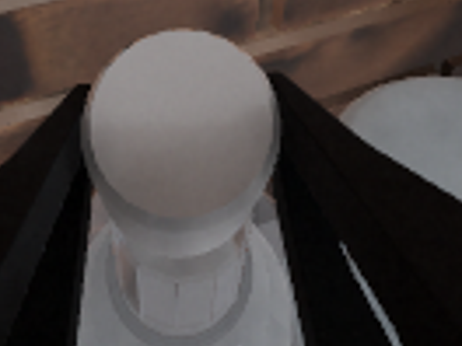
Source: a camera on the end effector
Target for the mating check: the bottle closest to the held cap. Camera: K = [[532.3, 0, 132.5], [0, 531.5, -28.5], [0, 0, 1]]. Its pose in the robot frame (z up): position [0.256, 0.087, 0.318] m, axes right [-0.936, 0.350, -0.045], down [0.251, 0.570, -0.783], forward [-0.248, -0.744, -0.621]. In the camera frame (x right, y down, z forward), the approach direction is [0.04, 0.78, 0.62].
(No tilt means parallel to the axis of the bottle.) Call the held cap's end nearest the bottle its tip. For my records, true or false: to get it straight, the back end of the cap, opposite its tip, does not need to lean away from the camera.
False

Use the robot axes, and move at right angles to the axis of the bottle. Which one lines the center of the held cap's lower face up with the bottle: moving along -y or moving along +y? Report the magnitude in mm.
+y, 6 mm

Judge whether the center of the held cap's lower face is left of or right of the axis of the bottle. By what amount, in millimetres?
0 mm

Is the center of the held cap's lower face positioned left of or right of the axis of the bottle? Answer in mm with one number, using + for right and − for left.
0

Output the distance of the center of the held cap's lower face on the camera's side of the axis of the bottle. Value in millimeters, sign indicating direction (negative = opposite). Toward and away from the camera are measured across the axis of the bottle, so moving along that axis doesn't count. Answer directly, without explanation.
-6

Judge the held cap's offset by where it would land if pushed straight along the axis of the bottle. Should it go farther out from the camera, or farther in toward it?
Farther in toward the camera, 6 mm.

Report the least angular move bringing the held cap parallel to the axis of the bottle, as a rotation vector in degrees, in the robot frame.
[16, -7, 0]

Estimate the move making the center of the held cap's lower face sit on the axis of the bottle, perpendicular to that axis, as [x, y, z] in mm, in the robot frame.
[2.3, 5.5, 0.0]

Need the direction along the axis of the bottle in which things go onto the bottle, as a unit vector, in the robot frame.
[0.00, 0.00, -1.00]
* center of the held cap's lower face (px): (178, 161)
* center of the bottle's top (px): (179, 207)
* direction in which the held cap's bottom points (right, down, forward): [0.06, 0.56, 0.82]
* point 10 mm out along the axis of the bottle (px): (179, 183)
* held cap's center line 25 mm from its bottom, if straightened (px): (179, 88)
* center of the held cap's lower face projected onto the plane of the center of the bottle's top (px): (178, 182)
